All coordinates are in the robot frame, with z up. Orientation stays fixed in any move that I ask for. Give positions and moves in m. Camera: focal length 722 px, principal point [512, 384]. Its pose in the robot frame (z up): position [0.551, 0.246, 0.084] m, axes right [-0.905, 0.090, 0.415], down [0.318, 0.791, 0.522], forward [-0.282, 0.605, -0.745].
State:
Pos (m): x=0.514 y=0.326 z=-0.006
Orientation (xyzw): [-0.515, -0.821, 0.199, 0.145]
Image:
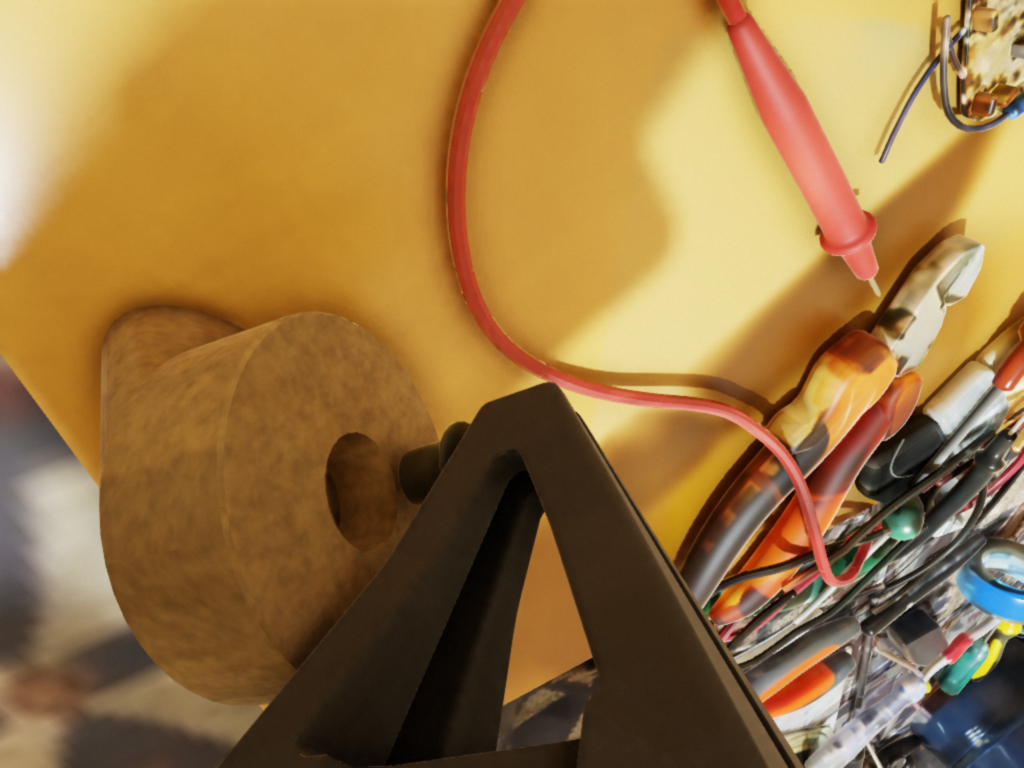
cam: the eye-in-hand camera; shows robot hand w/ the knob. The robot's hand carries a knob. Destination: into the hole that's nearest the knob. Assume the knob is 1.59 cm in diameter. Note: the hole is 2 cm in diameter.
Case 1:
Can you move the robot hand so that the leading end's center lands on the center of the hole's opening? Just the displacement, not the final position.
x=0.010 y=-0.006 z=0.004
